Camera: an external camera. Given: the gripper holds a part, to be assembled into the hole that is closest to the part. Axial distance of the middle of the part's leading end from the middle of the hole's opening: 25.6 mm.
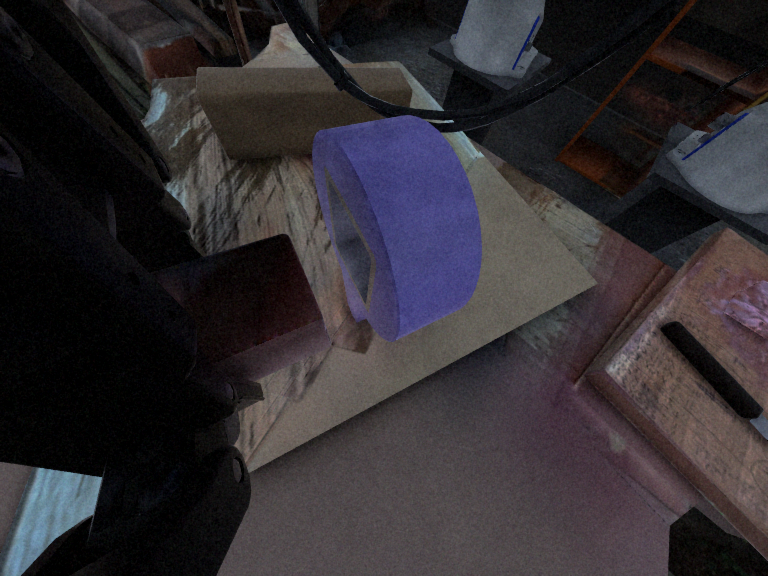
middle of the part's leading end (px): (313, 295)
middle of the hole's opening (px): (349, 249)
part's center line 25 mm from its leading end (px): (262, 314)
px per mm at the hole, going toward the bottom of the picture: 1.9
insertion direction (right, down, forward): [0.89, -0.36, 0.28]
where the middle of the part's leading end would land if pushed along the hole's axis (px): (359, 277)
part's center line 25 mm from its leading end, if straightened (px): (262, 314)
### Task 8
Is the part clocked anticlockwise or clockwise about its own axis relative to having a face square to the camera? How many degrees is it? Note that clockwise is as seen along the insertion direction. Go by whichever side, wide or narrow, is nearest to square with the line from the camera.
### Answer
25 deg anticlockwise
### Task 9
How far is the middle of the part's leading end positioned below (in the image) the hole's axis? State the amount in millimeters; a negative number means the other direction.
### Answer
16
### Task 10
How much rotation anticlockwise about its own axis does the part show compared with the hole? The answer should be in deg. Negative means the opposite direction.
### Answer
0
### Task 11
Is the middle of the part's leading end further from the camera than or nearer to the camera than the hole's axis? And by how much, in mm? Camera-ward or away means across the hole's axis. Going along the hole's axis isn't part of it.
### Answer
Unclear from this view: probably between 6 mm nearer and 5 mm further. I'd look again from closer, or from another side.
